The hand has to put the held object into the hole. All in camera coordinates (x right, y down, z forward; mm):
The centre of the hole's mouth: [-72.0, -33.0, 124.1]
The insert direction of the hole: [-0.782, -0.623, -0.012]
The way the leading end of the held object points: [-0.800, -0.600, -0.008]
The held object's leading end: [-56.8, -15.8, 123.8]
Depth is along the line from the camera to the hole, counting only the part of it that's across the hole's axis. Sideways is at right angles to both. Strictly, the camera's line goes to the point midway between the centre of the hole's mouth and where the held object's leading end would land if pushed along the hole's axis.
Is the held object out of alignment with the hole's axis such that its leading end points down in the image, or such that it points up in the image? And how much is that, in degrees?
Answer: down, 2 degrees

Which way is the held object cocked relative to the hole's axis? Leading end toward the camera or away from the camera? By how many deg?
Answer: away, 1 degree

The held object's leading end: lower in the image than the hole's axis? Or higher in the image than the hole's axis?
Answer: lower
